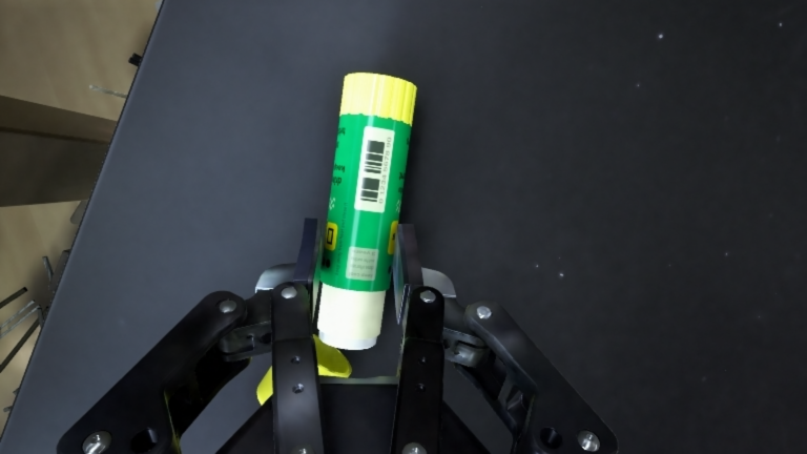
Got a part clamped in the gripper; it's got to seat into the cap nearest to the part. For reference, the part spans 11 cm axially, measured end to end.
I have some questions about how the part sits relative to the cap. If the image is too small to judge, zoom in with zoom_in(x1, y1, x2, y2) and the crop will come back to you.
zoom_in(240, 64, 630, 454)
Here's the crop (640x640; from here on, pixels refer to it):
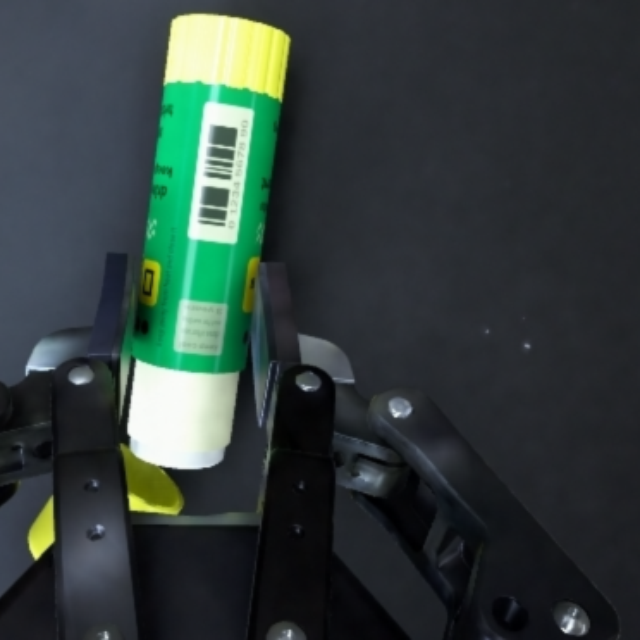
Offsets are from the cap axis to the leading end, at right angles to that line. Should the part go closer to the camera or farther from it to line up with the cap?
Farther
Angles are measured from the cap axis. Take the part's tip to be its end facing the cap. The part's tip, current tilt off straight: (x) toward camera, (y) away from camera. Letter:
y
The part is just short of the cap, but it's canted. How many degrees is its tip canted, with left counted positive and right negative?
-27°
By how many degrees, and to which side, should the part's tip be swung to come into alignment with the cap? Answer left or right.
27 degrees, left
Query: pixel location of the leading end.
x=176, y=452
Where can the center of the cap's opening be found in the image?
x=136, y=472
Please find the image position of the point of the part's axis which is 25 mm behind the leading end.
x=188, y=359
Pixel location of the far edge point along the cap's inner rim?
x=146, y=459
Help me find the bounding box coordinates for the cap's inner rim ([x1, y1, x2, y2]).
[92, 440, 178, 506]
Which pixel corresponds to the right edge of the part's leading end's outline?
x=223, y=460
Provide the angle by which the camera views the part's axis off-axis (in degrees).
72
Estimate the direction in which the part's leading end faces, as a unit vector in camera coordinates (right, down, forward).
[-0.14, 0.99, 0.07]
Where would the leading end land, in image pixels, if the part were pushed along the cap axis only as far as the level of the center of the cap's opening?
x=151, y=489
